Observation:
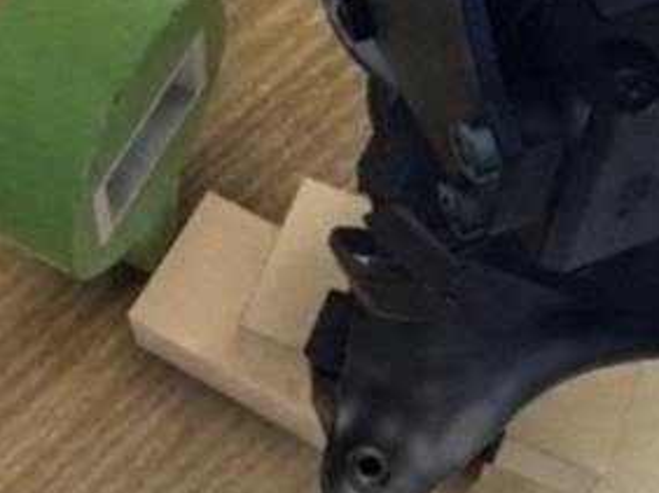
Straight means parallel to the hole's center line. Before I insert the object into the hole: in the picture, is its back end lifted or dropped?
Lifted
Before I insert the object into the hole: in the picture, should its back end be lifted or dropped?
Dropped
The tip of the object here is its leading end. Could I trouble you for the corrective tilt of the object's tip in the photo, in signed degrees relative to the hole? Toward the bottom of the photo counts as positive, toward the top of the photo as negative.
-5°
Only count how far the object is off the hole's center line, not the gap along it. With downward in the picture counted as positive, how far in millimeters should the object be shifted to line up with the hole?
-11.2 mm
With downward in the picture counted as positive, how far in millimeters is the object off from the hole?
+11.2 mm
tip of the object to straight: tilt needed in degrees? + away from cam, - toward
+2°
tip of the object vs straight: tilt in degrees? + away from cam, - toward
-2°
